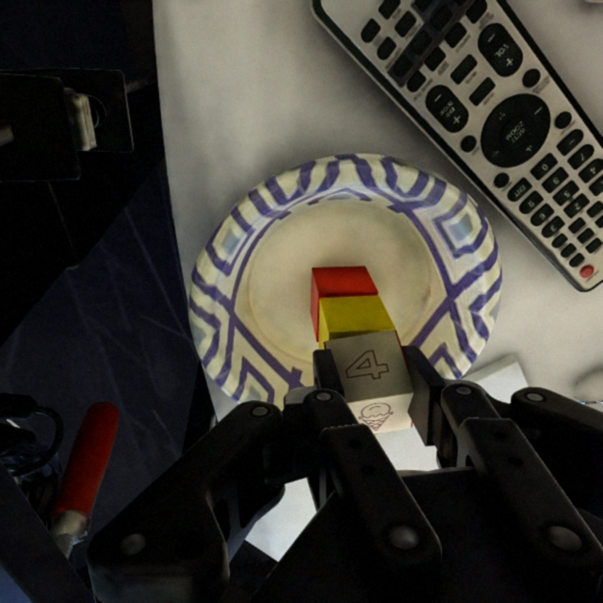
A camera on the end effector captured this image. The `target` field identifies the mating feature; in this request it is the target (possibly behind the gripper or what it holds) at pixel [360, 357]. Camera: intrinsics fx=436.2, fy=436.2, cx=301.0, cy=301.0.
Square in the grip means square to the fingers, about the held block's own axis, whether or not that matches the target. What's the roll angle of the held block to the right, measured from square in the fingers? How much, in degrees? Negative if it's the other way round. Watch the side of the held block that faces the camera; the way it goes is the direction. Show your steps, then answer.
Across its leading end, its midline runs from (326, 360) to (395, 349)
Square in the fingers, that would run from (325, 357) to (394, 352)
So it's rolled about 8° to the left
Answer: -8

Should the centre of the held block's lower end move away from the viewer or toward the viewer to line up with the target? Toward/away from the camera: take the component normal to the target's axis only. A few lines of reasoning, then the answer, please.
Leading end at (360, 355), target at (360, 357)
Gap along the axis ≈ 5.6 mm
Pushed straight on, it lands at (357, 346)
Its miss has a component of 11.1 px toward the viewer
Scale that way ≈ 1.79 px/mm
Offset = 11.1 / 1.79 = 6.2 mm
Answer: Away

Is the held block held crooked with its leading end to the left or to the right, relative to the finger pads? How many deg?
Left, 2 degrees

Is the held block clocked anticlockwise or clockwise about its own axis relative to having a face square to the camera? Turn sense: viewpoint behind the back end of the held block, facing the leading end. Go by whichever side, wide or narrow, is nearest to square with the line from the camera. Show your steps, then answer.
Across its leading end, its midline runs from (326, 360) to (395, 349)
Square to the camera, that would run from (326, 362) to (395, 347)
So it's rolled about 5° clockwise
Answer: Clockwise

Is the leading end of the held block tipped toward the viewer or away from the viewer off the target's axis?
Toward

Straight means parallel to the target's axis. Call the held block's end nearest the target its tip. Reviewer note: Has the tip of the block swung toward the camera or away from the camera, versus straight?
The tip has swung 15° toward the camera.

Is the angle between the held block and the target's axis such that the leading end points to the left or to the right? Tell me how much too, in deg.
Right, 5 degrees

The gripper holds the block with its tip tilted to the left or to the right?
The tip is tilted to the right.

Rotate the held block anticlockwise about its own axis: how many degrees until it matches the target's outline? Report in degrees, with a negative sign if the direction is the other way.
-9

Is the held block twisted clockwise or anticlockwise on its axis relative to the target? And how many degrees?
Anticlockwise, 9 degrees
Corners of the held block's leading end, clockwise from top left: (322, 340), (396, 328), (394, 367), (329, 378)
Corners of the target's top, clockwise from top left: (328, 332), (396, 328), (389, 380), (326, 385)
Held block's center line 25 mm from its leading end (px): (373, 408)
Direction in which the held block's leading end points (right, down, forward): [-0.10, -0.73, 0.68]
